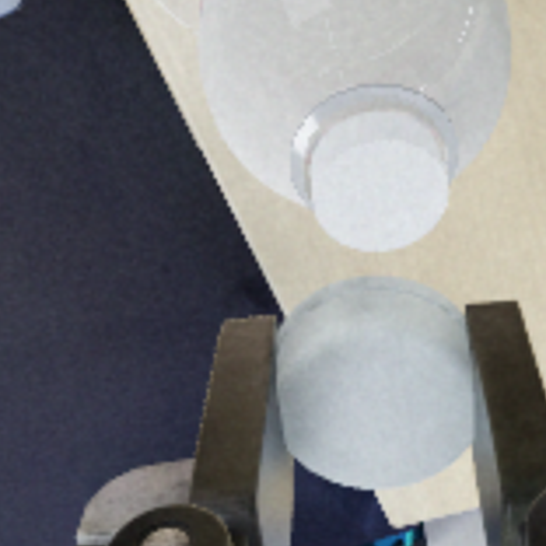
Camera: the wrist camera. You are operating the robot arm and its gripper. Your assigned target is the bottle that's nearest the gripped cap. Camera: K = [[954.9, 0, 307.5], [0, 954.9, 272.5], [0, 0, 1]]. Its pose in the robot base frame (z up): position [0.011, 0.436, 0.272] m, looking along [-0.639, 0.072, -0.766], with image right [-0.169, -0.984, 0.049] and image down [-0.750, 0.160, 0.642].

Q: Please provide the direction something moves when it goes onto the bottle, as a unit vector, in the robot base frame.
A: [0.00, 0.00, -1.00]
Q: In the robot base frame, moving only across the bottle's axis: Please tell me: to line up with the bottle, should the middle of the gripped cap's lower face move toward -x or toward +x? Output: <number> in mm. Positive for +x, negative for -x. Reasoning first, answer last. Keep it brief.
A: Move to the right ≈ 4.7 mm, along [0.00, -1.00, 0.00]
Move further from the camera ≈ -2.1 mm, along [-1.00, 0.00, 0.00]
x: 4.7 × 0.0 + -2.1 × -1.0 = 2.1 mm
So: 2.1
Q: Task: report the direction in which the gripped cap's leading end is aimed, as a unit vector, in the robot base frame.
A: [-0.17, -0.06, -0.98]
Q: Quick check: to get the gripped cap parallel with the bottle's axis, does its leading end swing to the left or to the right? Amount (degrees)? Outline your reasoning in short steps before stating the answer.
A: Leading end at [375, 361]
10 mm back along its center line: [377, 408]
If it were straight, that would be at [383, 416]
The difference has a component of 4.4 px to the left
At about 7.77 px/mm, that's 4.4 / 7.77 = 0.6 mm
Its tail end leans asin(0.6 / 10) = 3° that way, so its leading end points to the right
So: Left, 3°
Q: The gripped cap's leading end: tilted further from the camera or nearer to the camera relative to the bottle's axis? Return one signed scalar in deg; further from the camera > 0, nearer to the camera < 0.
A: 10
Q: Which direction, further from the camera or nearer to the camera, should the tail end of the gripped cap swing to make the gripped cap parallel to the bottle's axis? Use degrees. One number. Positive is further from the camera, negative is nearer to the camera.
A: 10
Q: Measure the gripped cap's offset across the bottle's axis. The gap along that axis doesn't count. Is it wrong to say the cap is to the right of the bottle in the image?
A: Yes
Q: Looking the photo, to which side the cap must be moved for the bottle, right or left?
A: Right
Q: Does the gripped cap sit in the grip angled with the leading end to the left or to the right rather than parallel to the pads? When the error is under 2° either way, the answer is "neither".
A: neither
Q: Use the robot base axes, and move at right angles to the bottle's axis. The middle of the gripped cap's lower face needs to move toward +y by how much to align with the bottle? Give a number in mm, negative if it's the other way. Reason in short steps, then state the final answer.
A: Move to the right ≈ 4.7 mm, along [0.00, -1.00, 0.00]
Move further from the camera ≈ -2.1 mm, along [-1.00, 0.00, 0.00]
y: 4.7 × -1.0 + -2.1 × 0.0 = -4.7 mm
So: -4.7
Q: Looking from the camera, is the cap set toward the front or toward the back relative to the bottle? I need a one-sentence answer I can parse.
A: It is set toward the back.
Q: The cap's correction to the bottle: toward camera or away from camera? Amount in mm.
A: Toward camera, 2.1 mm.
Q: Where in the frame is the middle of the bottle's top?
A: [381, 199]
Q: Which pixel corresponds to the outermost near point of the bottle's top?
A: [372, 141]
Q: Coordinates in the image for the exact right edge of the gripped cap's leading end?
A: [478, 349]
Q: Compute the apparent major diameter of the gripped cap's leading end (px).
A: 205 px
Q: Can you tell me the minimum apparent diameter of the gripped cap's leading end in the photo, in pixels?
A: 165 px
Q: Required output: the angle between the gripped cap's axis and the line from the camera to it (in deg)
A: 36°
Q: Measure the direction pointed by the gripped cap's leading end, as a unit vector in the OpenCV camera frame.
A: [0.04, -0.51, 0.86]
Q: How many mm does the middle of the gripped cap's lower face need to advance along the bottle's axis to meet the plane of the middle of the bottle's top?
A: 34.2 mm
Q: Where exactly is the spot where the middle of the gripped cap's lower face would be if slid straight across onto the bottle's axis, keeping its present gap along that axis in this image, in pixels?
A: [408, 346]
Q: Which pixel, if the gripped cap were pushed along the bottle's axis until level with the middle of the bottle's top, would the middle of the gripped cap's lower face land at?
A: [354, 213]
